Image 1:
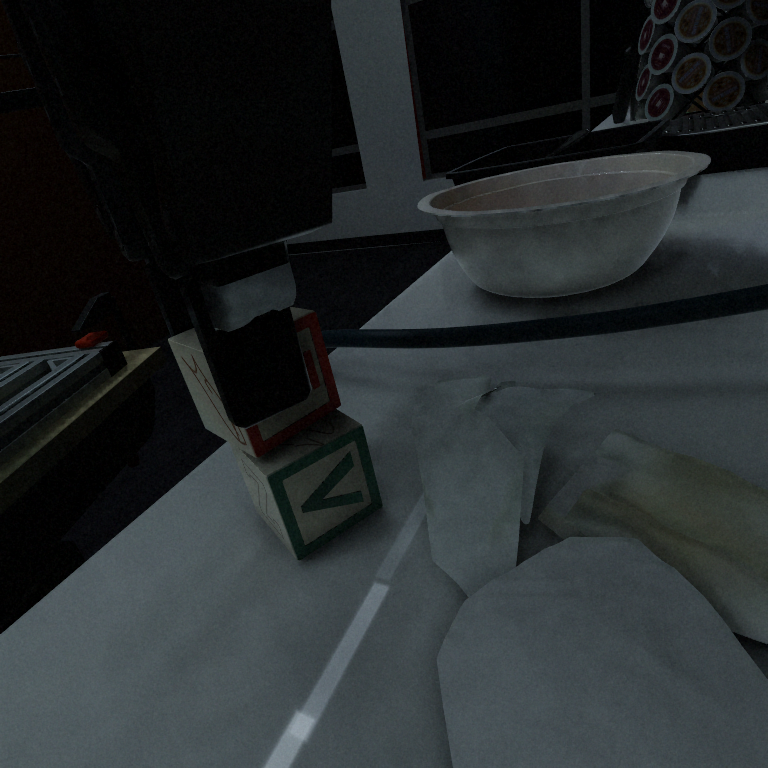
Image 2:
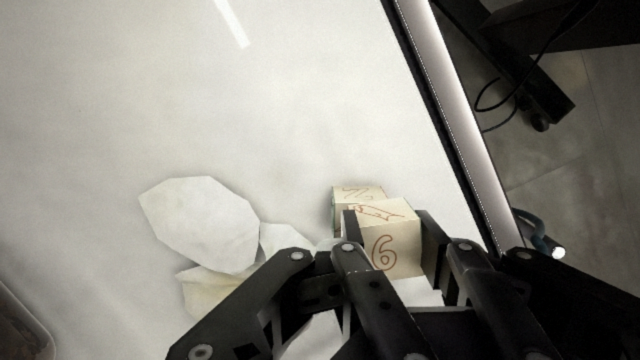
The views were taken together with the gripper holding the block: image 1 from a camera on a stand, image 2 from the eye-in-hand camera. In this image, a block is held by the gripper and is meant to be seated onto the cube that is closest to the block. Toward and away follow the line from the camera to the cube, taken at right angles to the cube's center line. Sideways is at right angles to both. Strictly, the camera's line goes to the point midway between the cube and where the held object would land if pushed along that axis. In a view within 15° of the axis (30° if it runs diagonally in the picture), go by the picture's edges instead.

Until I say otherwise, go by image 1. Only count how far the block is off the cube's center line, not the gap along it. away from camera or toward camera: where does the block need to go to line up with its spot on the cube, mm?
toward camera, 7.9 mm
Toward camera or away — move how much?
7.9 mm toward the camera.
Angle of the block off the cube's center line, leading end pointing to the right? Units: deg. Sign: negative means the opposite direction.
0
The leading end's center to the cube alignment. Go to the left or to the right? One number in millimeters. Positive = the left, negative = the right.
-4.1
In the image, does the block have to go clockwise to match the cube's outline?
Yes.
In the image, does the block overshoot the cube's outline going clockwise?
No.
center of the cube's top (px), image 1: (291, 429)
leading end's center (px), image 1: (272, 417)
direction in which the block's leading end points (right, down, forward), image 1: [0.20, 0.87, 0.44]
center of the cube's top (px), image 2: (361, 227)
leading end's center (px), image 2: (378, 226)
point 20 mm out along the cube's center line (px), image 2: (366, 244)
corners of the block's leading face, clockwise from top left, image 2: (346, 205), (403, 196), (408, 246), (353, 254)
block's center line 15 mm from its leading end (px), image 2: (383, 238)
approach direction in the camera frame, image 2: [-0.01, -0.29, 0.96]
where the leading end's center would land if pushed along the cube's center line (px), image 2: (377, 224)
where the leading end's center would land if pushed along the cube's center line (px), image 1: (274, 422)
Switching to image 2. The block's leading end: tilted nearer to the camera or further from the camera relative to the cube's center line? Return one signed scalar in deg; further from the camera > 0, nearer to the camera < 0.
0
